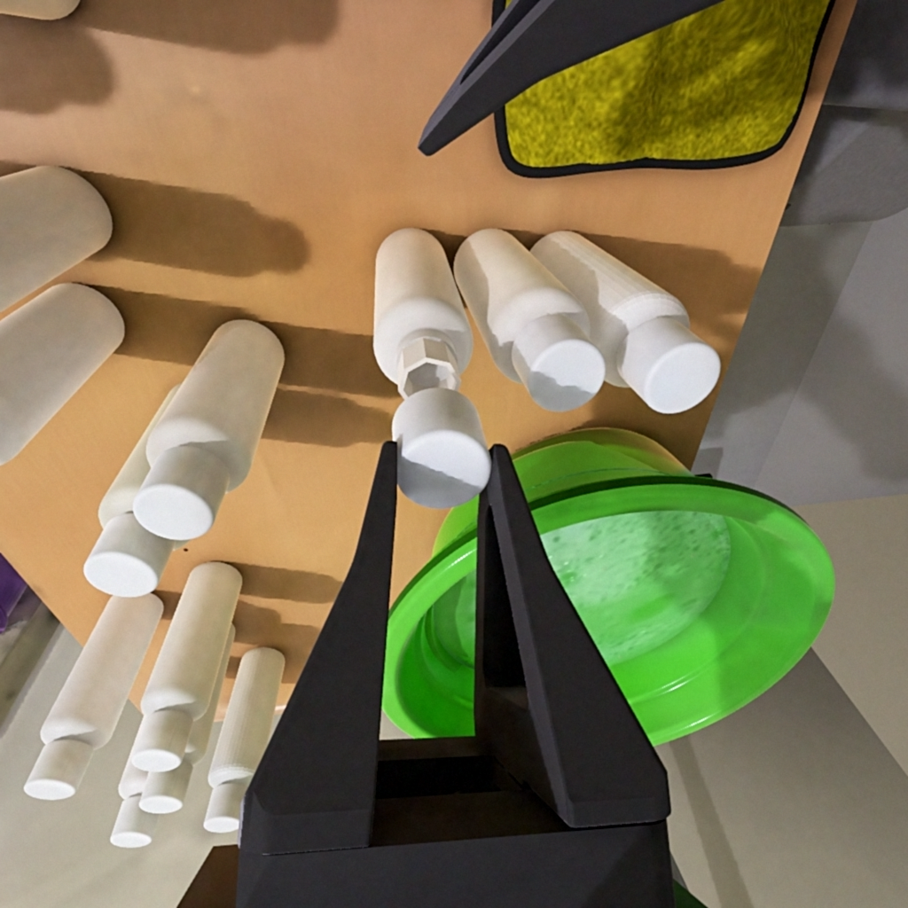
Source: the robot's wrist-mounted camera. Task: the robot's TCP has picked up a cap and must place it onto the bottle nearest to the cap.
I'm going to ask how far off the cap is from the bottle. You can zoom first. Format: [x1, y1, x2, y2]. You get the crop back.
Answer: [340, 350, 510, 520]
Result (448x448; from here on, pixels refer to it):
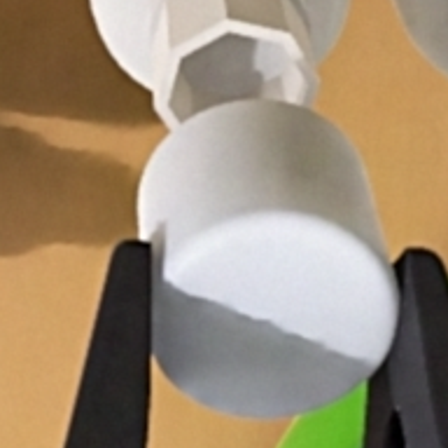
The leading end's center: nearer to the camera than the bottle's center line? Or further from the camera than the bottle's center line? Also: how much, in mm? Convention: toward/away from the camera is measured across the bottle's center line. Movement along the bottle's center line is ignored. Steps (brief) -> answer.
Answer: Leading end at [254, 199], bottle at [238, 96]
Gap along the axis ≈ 19.8 mm
Pushed straight on, it lands at [240, 108]
Its miss has a component of 12.1 px further from the camera
Scale that way ≈ 7.24 px/mm
Offset = 12.1 / 7.24 = 1.7 mm
Answer: further, 1.7 mm
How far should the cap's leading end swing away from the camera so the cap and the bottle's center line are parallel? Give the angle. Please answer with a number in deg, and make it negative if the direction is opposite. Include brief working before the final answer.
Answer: If it were straight, the cap would be seen about 34° from end-on
It's seen about 32° from end-on
Its tail end leans 34 - 32 = 2° nearer to the camera, so its leading end points further from the camera
Answer: -2
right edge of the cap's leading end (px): [367, 182]
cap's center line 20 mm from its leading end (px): [272, 309]
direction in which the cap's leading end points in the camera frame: [-0.12, -0.58, 0.81]
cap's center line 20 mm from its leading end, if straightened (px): [272, 315]
